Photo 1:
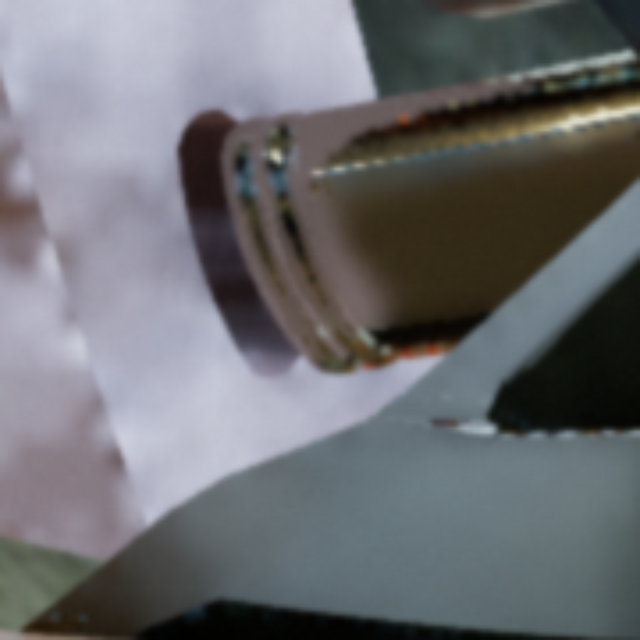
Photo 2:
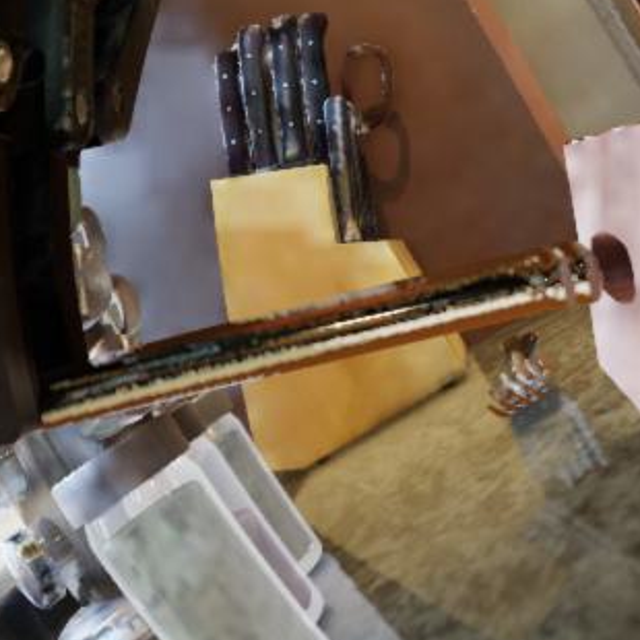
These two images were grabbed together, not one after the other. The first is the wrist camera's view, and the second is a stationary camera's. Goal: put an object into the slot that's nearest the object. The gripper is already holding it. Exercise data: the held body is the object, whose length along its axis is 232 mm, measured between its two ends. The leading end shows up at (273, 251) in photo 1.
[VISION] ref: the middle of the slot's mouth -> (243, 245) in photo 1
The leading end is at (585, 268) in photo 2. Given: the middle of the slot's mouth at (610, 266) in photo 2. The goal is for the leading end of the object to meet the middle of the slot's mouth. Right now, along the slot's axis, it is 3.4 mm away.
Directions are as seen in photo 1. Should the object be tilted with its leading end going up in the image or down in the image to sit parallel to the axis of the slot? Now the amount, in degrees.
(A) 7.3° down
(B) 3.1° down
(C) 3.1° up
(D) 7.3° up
D
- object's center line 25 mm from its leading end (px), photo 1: (527, 207)
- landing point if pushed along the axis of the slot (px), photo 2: (609, 263)
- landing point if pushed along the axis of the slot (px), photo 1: (241, 250)
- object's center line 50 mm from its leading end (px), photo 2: (221, 355)
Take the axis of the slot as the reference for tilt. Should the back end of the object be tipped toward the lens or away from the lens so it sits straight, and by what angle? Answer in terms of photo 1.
Away from the lens, 3.1°
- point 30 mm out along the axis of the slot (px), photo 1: (563, 248)
